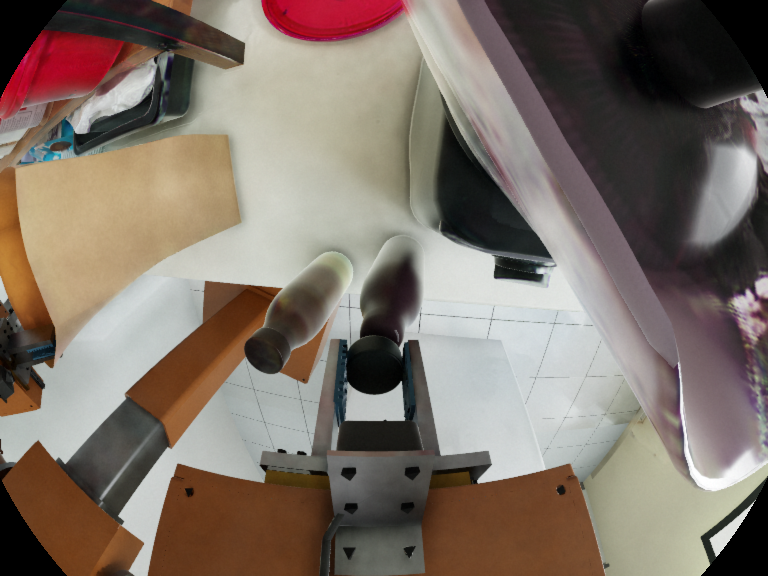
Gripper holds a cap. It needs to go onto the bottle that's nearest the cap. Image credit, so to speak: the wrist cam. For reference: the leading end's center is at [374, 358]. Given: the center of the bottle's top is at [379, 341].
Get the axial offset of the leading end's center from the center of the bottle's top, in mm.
8.5 mm

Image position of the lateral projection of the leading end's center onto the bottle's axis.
[377, 349]

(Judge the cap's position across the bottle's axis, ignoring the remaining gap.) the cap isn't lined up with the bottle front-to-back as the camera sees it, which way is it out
back, away from the camera

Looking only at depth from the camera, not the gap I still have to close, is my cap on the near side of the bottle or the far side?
It's on the far side.

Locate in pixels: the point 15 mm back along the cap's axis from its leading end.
[374, 374]

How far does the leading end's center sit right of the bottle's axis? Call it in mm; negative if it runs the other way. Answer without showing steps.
-0.6

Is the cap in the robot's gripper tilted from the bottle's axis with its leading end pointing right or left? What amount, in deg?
left, 9°

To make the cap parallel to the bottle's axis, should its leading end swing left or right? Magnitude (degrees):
right, 9°

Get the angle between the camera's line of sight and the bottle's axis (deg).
34°

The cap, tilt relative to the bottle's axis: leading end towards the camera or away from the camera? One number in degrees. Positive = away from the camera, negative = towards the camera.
3

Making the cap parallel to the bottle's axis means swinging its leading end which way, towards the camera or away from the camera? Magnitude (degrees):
towards, 3°

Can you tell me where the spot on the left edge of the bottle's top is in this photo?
[362, 336]

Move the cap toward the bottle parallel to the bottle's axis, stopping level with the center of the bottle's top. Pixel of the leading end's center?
[376, 349]
